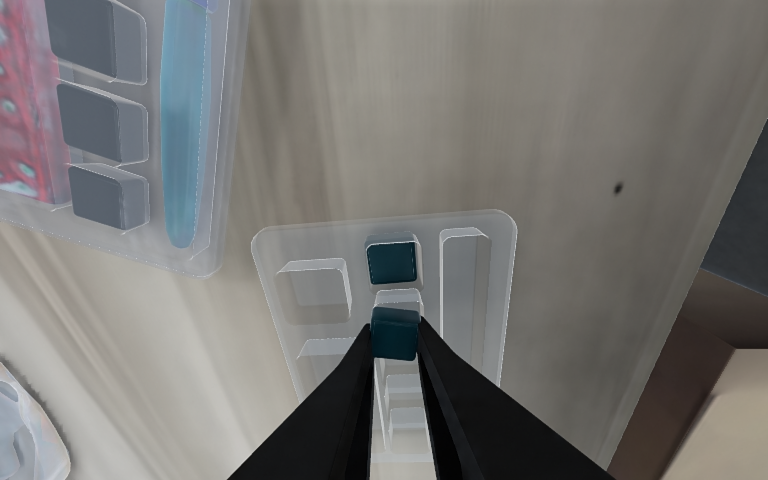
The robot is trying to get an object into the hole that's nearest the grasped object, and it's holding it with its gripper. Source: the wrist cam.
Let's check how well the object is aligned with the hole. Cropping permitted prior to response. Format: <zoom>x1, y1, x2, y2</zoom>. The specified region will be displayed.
<zoom>330, 260, 460, 390</zoom>
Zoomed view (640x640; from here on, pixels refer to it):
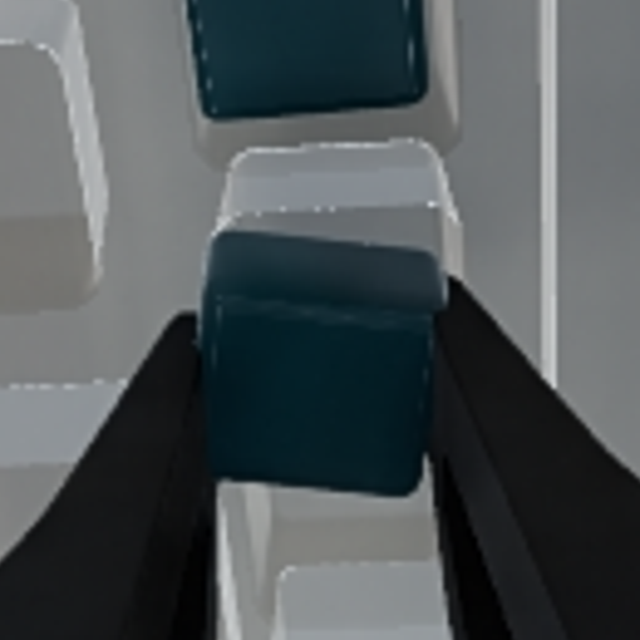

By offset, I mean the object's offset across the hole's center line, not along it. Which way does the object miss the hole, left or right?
left

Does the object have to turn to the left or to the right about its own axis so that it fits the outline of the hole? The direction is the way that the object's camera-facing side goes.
Left

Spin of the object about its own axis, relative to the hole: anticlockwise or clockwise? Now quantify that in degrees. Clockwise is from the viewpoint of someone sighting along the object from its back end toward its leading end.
10.6° clockwise

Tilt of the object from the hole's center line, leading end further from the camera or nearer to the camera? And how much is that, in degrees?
2.4° further
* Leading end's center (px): (314, 323)
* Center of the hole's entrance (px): (342, 318)
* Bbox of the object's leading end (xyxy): [193, 216, 443, 424]
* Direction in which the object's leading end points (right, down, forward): [0.03, -0.34, 0.94]
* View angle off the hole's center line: 40.8°

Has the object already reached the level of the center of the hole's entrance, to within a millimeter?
Yes
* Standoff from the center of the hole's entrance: 0.7 mm
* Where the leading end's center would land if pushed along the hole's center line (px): (314, 318)
